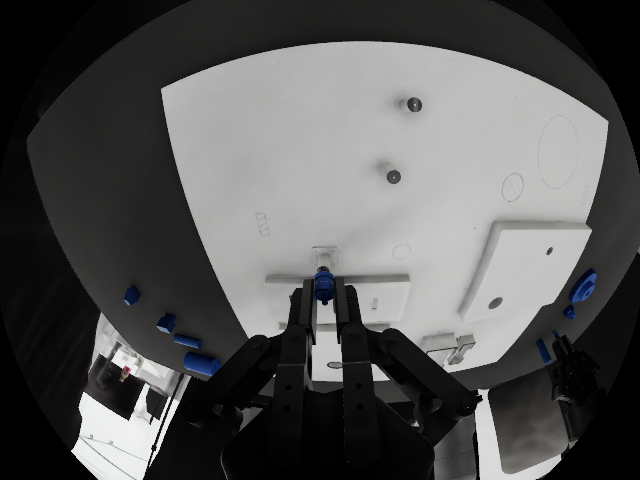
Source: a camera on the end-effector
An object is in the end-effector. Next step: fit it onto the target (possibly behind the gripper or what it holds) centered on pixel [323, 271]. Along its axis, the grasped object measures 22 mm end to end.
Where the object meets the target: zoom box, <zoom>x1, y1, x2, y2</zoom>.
<zoom>270, 240, 370, 340</zoom>
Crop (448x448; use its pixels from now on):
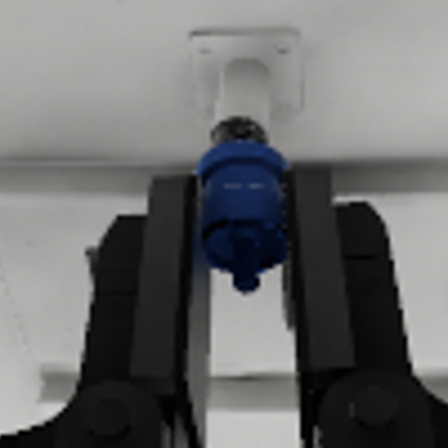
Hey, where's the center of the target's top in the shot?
(239, 140)
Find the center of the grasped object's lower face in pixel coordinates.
(242, 171)
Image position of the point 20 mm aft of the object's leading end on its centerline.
(244, 274)
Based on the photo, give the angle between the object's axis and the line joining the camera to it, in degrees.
46°
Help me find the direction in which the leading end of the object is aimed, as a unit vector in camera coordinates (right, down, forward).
[0.00, -0.59, 0.81]
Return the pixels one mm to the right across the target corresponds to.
6.6
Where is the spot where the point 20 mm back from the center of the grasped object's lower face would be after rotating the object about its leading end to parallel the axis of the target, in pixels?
(231, 269)
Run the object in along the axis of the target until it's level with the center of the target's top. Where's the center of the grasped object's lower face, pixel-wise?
(243, 164)
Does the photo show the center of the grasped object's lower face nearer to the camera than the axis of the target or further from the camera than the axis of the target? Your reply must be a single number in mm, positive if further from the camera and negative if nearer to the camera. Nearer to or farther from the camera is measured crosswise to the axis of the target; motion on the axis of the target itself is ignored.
4.9
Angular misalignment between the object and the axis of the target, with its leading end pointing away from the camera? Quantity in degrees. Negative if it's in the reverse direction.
-2
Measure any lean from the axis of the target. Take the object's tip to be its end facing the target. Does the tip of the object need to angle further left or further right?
Further right
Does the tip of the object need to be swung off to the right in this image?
Yes.
